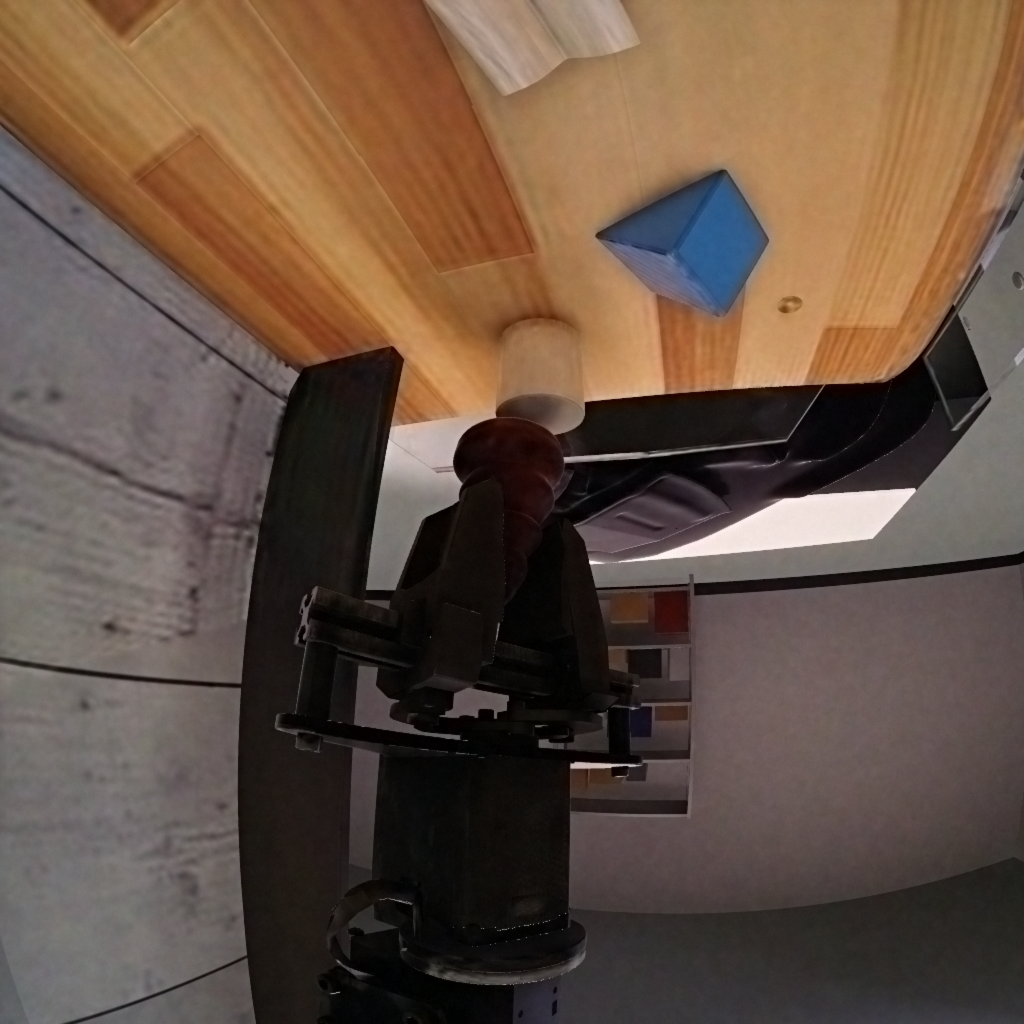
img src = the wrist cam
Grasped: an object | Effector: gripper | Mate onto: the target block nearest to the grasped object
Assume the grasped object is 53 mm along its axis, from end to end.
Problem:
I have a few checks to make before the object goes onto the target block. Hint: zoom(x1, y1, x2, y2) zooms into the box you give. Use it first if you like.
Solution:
zoom(380, 330, 610, 560)
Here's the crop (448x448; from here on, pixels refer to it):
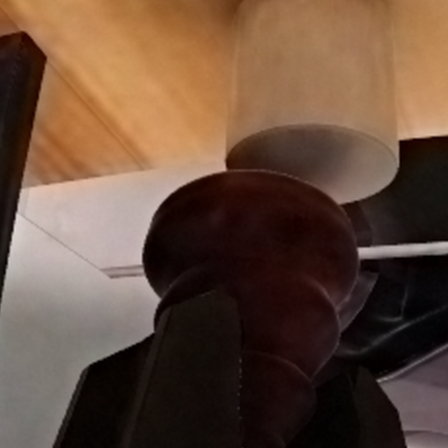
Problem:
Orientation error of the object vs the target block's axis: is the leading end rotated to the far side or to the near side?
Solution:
far side
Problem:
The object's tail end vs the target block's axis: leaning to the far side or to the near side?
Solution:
near side
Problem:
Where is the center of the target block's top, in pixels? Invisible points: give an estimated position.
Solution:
(312, 170)
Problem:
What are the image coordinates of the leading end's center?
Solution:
(252, 225)
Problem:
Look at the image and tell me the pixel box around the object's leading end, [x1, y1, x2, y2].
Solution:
[158, 162, 347, 279]
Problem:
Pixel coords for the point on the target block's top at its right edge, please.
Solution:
(399, 173)
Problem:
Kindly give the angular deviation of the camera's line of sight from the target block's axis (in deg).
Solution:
62
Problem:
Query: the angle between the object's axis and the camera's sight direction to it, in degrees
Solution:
52
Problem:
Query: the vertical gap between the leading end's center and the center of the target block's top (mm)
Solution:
10.4
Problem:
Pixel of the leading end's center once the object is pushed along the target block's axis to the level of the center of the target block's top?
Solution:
(254, 167)
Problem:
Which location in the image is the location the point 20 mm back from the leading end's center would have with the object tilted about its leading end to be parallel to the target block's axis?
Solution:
(248, 345)
